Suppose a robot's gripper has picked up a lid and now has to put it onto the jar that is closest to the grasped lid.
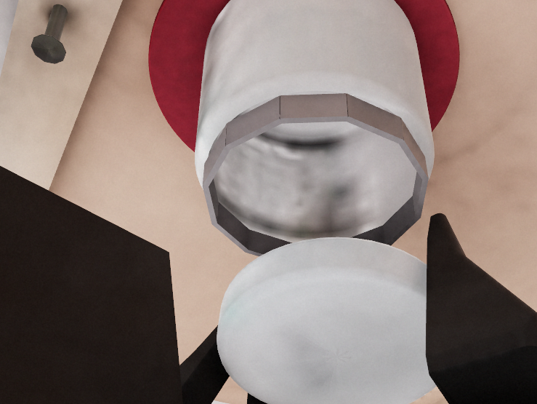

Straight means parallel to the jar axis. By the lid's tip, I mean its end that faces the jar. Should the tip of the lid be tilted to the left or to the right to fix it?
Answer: The tip should be tilted to the left.
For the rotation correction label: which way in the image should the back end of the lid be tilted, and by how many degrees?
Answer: Right, 2.6°
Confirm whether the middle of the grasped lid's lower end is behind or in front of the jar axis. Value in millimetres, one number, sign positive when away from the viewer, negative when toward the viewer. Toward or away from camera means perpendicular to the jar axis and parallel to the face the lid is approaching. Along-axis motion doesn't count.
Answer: 26.1
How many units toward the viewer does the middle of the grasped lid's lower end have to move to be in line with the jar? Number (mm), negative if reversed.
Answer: 26.1
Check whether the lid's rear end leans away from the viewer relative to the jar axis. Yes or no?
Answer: no
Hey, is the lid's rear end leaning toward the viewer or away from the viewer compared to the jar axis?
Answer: toward
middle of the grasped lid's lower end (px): (336, 323)
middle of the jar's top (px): (315, 201)
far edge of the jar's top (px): (319, 266)
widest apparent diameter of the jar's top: 225 px
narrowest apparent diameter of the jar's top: 149 px
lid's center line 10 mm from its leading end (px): (336, 354)
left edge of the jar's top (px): (204, 207)
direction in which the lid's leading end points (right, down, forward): [0.03, -0.76, 0.65]
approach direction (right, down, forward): [-0.02, -0.86, 0.51]
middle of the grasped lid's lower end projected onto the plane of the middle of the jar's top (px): (333, 263)
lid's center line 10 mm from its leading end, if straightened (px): (338, 357)
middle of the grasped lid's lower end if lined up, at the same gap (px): (317, 267)
